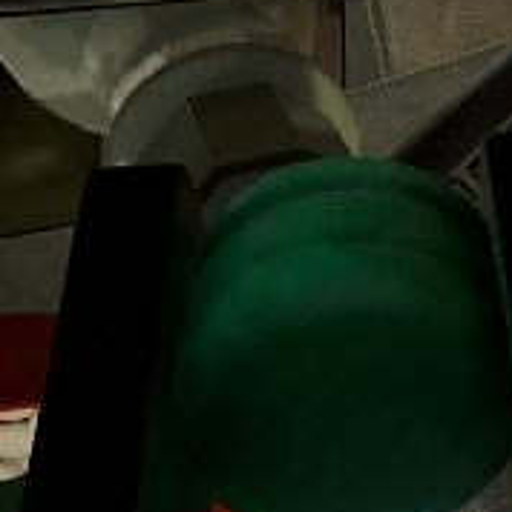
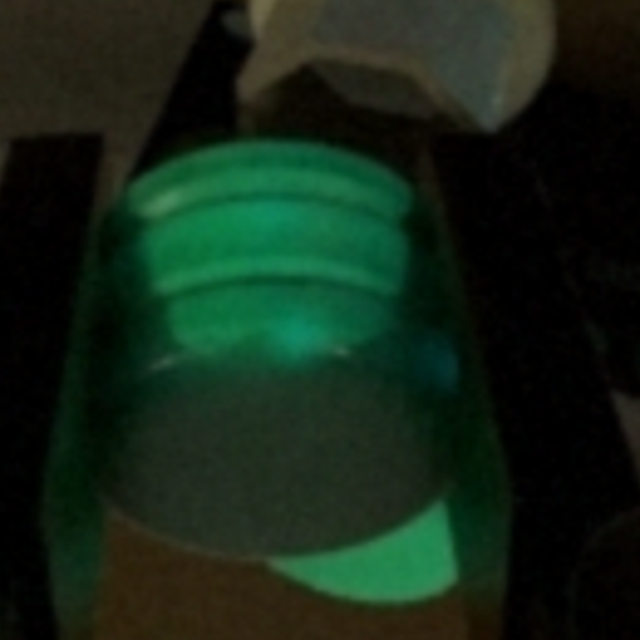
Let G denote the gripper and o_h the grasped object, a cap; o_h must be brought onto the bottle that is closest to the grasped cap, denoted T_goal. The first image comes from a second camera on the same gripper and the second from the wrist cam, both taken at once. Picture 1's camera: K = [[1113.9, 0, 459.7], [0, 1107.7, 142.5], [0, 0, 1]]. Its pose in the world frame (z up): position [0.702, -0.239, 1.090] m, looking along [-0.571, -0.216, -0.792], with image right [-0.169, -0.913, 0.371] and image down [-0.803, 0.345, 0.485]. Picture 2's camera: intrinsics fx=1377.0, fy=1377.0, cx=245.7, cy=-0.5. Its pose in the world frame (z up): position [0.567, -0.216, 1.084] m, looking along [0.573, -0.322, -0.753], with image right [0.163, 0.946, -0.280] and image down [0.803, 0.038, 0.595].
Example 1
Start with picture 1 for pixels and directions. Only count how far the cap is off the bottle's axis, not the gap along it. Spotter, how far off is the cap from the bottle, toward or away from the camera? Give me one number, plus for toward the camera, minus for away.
+1.3 mm
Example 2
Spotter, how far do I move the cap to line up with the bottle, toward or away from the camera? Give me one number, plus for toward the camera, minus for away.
-1.3 mm
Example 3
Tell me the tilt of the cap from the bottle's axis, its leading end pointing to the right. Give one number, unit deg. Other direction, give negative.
15
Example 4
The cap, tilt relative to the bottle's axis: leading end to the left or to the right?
Right
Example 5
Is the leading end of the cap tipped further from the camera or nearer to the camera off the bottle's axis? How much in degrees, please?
Further, 6°
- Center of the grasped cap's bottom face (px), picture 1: [349, 284]
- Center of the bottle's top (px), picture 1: [273, 246]
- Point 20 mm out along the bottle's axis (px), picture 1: [335, 391]
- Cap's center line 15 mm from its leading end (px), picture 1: [353, 411]
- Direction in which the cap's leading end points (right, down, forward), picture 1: [-0.10, -0.50, 0.86]
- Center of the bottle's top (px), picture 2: [357, 145]
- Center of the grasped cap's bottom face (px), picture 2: [268, 259]
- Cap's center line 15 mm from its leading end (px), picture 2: [269, 441]
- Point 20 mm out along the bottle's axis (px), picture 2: [291, 349]
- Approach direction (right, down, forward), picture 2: [0.28, -0.59, 0.75]
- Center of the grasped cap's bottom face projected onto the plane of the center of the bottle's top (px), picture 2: [305, 157]
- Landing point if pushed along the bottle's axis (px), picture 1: [314, 214]
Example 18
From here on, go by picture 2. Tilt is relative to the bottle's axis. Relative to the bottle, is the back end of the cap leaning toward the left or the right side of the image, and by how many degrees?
Toward the right side, 16 degrees
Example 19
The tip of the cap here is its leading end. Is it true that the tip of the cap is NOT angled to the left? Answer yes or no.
no
